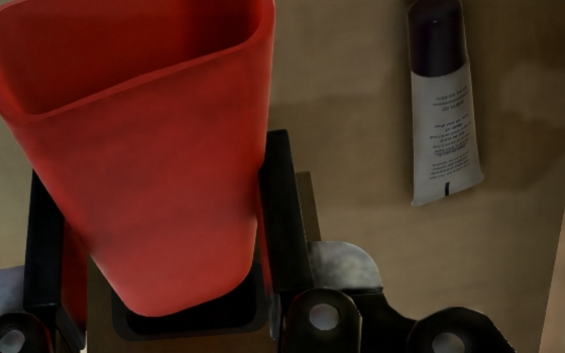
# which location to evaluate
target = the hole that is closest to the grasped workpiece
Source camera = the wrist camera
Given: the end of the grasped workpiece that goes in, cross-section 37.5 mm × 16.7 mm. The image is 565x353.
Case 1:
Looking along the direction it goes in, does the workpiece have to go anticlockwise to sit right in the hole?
No
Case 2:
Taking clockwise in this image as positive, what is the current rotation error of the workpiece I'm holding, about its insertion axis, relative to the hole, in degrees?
-15°
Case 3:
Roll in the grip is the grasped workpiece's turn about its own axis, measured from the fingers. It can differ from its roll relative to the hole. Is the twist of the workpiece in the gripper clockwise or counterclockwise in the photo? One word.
counterclockwise
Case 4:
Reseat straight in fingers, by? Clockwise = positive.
+16°
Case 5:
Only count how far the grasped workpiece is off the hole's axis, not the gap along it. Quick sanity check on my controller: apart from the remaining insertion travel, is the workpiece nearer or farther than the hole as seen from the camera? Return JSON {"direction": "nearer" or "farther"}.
{"direction": "farther"}
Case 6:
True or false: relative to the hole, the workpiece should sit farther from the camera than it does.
False
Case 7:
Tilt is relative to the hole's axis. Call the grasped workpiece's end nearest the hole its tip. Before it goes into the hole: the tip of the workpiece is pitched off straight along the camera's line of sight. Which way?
Toward the lens
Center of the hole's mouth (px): [191, 300]
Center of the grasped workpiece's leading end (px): [187, 284]
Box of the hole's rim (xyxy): [125, 268, 256, 334]
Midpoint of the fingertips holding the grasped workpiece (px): [164, 167]
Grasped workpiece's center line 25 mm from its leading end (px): [179, 251]
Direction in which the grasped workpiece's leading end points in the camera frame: [0.14, 0.40, 0.91]
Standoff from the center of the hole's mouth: 4.5 mm
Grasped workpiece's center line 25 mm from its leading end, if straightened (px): [184, 255]
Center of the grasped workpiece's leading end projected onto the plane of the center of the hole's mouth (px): [188, 289]
